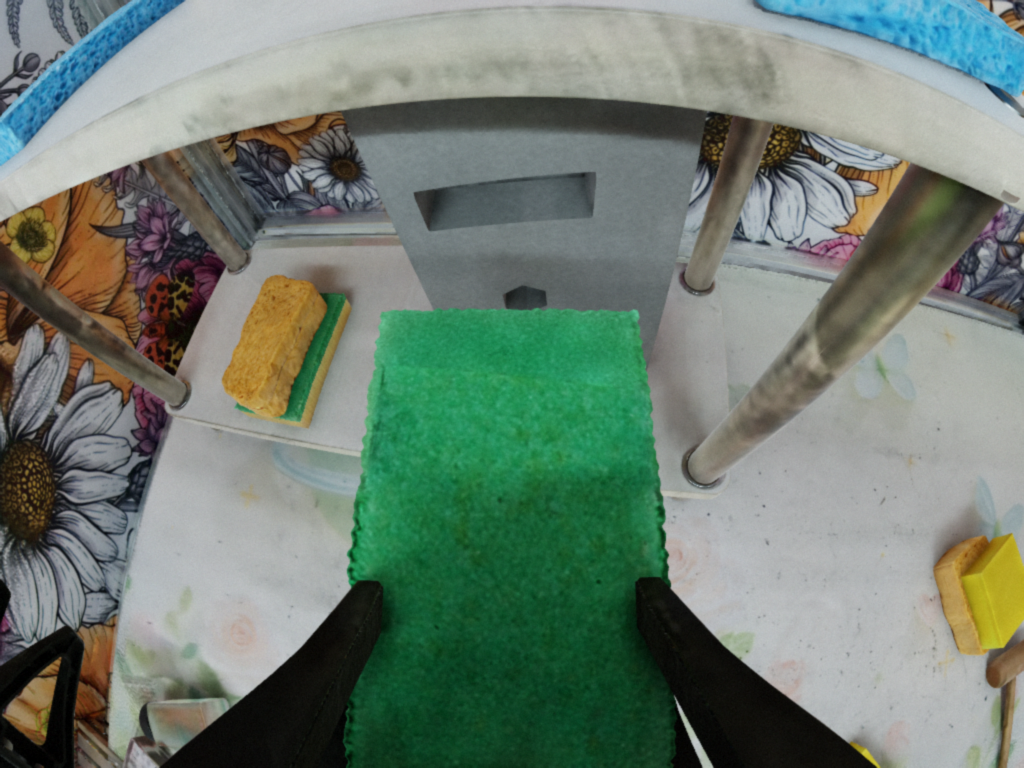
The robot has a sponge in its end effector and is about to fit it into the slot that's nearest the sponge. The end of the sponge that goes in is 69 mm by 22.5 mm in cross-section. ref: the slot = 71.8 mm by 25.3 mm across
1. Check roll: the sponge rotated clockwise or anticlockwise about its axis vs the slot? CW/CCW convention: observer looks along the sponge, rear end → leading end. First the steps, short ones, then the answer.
Across its leading end, its midline runs from (389, 330) to (628, 330)
Matched to the slot, that would run from (393, 338) to (630, 321)
So it's rolled about 7° clockwise
Final answer: Clockwise
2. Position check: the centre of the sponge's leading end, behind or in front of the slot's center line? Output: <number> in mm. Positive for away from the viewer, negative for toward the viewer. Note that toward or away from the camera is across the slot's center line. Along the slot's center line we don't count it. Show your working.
Leading end at (508, 329), slot at (507, 203)
Gap along the axis ≈ 72.1 mm
Pushed straight in, it lands at (506, 167)
Its miss has a component of 35.2 px toward the viewer
Scale that way ≈ 1.92 px/mm
Offset = 35.2 / 1.92 = 18.3 mm
Final answer: -18.3
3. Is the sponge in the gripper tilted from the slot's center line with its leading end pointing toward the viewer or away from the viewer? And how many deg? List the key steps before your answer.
Leading end at (508, 329)
50 mm back along its center line: (507, 508)
If it were straight, that would be at (511, 509)
The difference has a component of 1.3 px toward the viewer
At about 0.72 px/mm, that's 1.3 / 0.72 = 1.8 mm
Its rear end leans asin(1.8 / 50) = 2° that way, so its leading end points away from the viewer
Final answer: Away, 2°
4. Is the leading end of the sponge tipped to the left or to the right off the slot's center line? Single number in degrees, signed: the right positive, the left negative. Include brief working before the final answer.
Leading end at (508, 329)
50 mm back along its center line: (507, 508)
If it were straight, that would be at (511, 509)
The difference has a component of 3.7 px to the left
At about 4.23 px/mm, that's 3.7 / 4.23 = 0.9 mm
Its rear end leans asin(0.9 / 50) = 1° that way, so its leading end points to the right
Final answer: 1
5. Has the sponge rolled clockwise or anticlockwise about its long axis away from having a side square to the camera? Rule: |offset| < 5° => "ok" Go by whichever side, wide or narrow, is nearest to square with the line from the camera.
ok
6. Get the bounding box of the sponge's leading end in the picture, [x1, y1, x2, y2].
[385, 306, 633, 350]
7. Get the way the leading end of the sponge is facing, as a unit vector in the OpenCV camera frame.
[0.00, -0.89, 0.46]
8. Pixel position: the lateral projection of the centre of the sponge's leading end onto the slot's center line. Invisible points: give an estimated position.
(509, 360)
